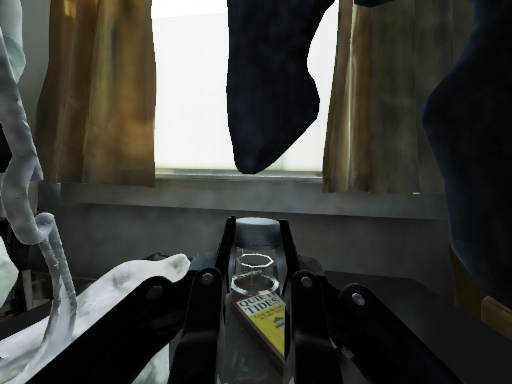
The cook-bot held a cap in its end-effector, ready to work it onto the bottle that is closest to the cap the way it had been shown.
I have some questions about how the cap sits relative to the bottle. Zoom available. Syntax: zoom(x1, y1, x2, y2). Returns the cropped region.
zoom(180, 190, 280, 290)
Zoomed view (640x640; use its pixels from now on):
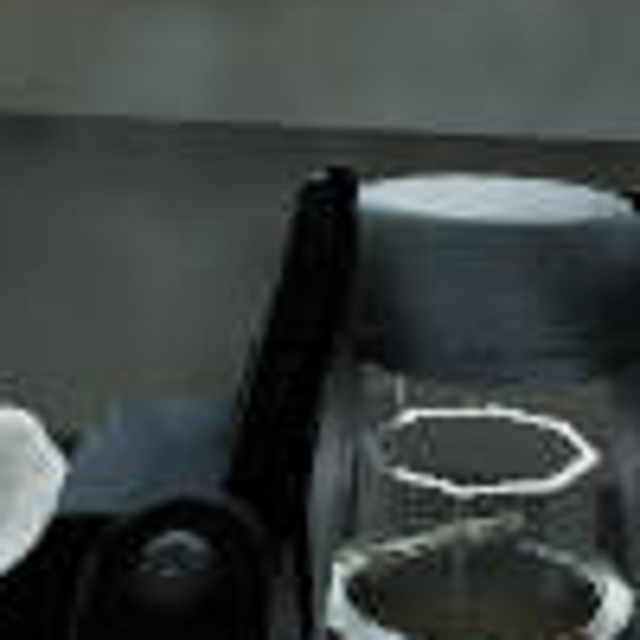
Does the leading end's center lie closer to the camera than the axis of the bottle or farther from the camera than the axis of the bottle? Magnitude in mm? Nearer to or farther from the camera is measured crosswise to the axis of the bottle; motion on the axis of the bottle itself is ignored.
0.2 mm closer
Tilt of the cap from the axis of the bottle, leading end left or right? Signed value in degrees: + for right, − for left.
0
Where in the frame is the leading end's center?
[489, 341]
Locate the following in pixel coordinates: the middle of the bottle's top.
[479, 446]
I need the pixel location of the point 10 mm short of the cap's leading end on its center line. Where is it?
[494, 238]
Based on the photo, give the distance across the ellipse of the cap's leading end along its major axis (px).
297
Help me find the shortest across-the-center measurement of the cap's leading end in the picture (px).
86
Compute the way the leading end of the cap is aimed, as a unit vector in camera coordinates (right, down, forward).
[-0.05, 1.00, -0.01]
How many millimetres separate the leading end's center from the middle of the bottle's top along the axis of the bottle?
10.2 mm
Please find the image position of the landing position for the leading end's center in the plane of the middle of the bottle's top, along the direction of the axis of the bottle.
[484, 447]
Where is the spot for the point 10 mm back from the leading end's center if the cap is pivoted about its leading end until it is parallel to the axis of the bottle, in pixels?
[494, 237]
